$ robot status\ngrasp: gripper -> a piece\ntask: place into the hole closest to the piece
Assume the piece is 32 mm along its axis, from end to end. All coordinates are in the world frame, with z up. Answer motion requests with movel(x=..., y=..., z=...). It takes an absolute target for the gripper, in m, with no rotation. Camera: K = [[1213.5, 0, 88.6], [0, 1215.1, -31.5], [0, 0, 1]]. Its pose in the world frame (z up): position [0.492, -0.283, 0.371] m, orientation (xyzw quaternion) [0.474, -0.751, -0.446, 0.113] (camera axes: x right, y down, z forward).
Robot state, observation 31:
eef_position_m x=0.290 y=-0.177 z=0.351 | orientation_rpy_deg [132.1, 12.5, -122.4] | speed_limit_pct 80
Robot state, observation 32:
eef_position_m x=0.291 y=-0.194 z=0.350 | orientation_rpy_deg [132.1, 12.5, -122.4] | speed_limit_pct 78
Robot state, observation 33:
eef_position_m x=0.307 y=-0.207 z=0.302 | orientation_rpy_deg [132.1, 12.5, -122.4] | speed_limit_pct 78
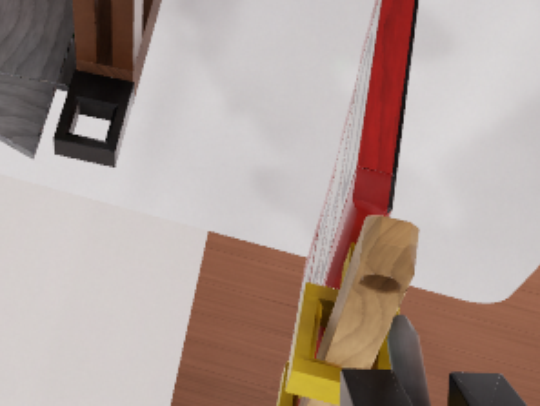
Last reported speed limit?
78%

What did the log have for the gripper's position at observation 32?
x=0.291 y=-0.194 z=0.350

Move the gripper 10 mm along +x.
movel(x=0.317, y=-0.207, z=0.302)

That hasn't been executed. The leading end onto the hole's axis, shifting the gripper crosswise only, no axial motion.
movel(x=0.312, y=-0.205, z=0.302)
